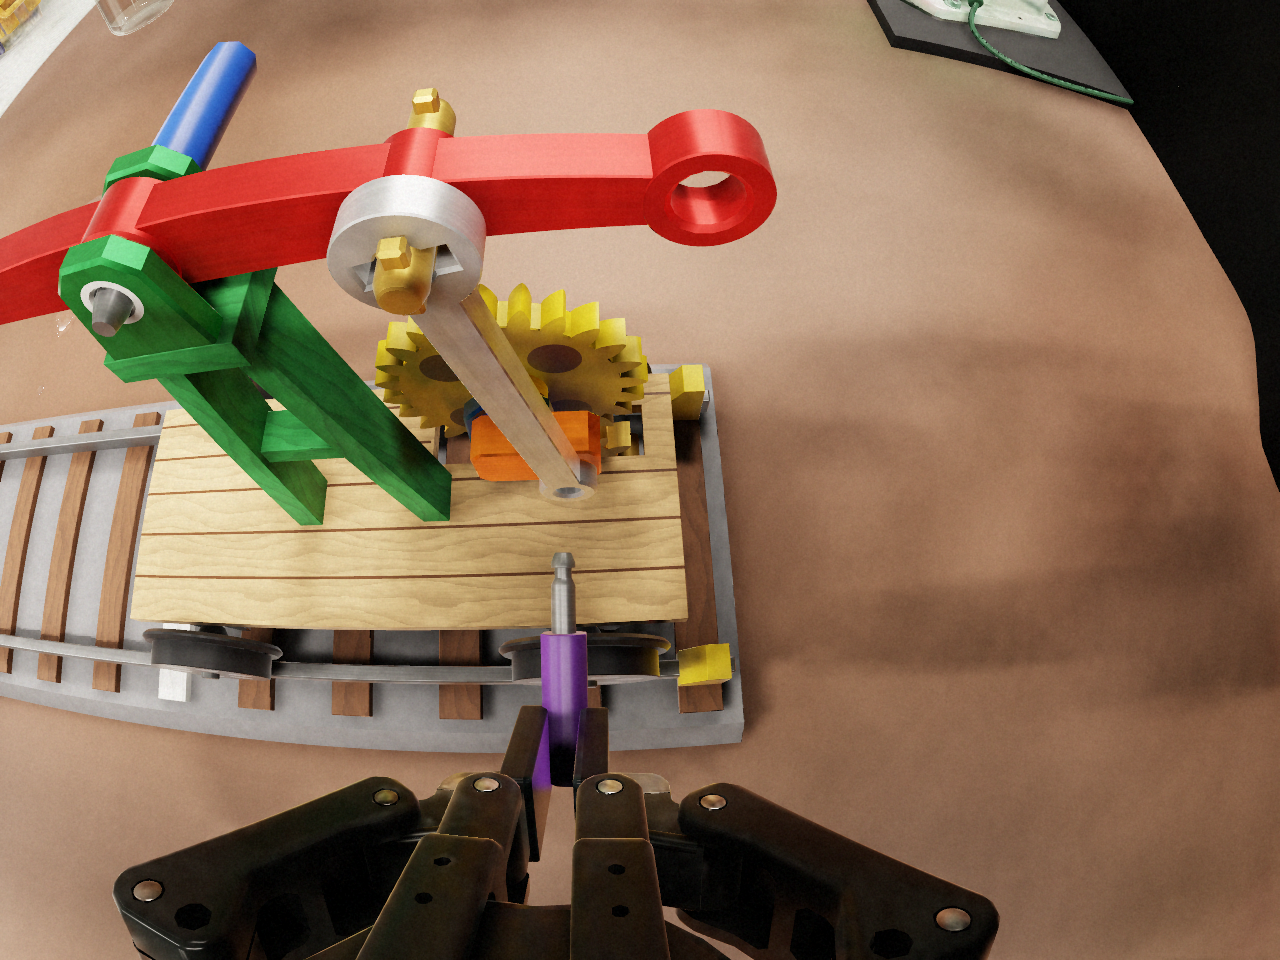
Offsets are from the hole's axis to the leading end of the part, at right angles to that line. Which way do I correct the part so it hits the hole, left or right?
right
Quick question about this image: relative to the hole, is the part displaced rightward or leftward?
It's displaced leftward.
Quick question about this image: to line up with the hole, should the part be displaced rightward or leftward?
It should be displaced rightward.
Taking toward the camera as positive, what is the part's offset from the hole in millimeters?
4 mm
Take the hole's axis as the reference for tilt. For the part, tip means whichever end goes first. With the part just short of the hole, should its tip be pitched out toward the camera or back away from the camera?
Back away from the camera
